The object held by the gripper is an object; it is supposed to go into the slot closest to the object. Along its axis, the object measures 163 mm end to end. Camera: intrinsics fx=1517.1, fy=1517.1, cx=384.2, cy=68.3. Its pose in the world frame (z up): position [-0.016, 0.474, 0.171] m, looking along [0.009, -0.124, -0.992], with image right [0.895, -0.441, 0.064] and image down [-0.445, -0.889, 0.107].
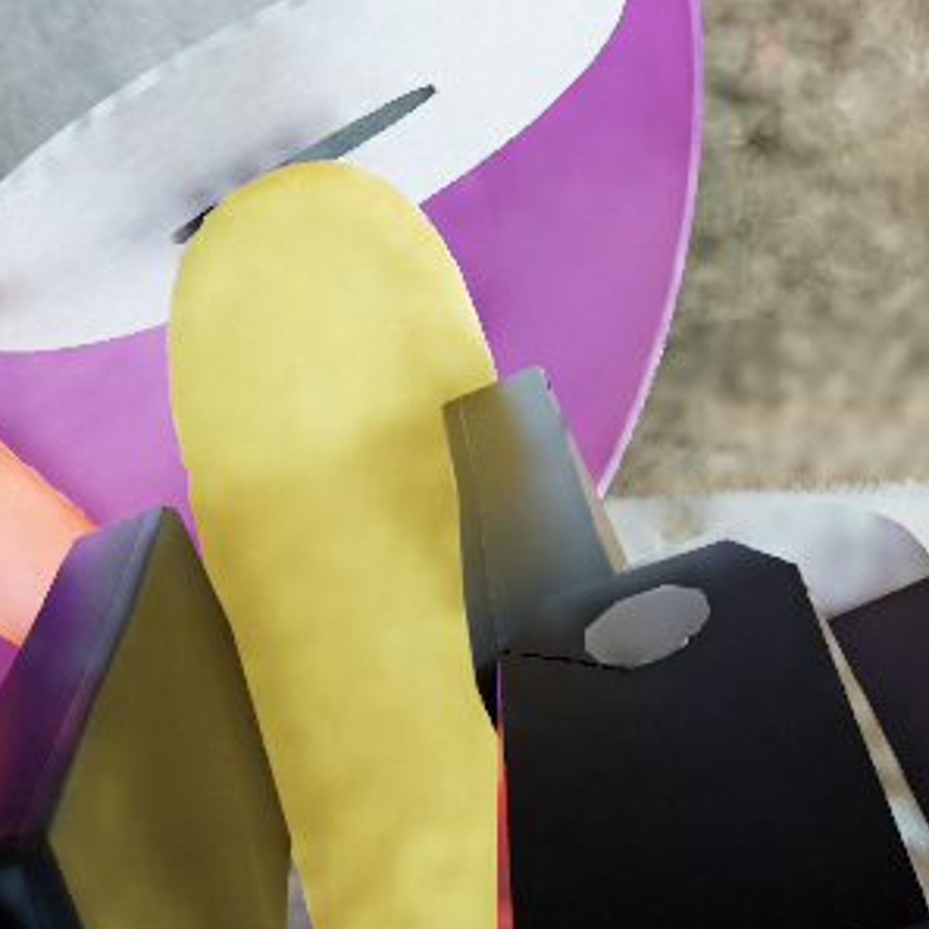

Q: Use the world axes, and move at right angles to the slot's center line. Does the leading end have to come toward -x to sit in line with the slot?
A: No
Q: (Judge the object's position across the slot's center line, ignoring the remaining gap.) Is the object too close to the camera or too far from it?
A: Too close
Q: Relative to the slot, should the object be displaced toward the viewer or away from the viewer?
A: Away from the viewer
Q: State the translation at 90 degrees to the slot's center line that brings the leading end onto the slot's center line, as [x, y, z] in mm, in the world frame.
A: [1.7, -2.7, -5.6]
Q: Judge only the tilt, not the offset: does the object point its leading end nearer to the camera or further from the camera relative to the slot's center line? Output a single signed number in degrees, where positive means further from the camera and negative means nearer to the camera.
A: 1.4
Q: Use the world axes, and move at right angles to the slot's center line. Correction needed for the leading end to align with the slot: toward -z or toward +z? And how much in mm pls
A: -z, 6 mm
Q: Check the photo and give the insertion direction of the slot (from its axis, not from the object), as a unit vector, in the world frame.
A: [-0.04, 0.90, -0.44]
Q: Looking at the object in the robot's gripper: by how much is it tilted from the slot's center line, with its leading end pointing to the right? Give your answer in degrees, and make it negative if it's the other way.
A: 10.6
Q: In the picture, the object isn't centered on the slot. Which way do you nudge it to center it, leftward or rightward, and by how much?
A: Rightward, 2 mm
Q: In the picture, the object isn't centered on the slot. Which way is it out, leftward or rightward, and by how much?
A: Leftward, 2 mm
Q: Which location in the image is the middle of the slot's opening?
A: x=302, y=166
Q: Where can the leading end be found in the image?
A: x=272, y=172
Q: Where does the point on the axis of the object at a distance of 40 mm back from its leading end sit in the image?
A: x=439, y=760
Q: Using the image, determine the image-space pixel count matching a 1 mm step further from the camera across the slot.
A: 4.0
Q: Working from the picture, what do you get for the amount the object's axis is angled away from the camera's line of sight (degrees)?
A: 71.3°
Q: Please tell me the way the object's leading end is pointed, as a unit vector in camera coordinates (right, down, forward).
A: [-0.29, -0.89, 0.36]
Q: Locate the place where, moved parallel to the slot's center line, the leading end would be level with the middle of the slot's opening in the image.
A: x=264, y=157
